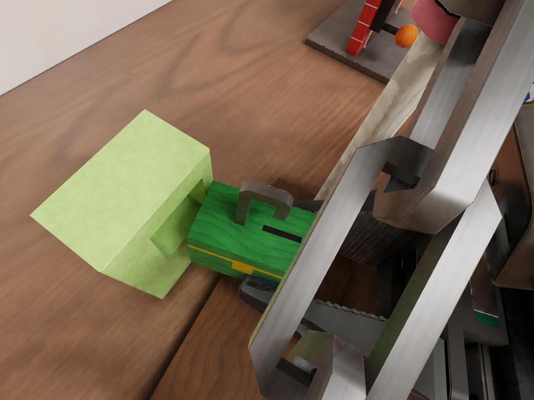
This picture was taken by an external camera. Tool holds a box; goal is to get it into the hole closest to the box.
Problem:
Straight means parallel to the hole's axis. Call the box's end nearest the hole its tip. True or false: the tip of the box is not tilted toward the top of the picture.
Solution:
True
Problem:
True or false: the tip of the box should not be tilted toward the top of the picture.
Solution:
False
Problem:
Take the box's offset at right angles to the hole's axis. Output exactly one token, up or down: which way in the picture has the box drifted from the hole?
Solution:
up
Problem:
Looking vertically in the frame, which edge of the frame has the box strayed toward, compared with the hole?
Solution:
The top edge
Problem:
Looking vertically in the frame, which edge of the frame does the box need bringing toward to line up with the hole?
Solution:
The bottom edge
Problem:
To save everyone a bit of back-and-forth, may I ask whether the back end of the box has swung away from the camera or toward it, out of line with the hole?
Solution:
Away
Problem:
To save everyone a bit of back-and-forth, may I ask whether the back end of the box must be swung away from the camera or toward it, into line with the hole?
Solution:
Toward
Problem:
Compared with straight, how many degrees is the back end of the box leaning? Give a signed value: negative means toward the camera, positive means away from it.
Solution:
+5.3°
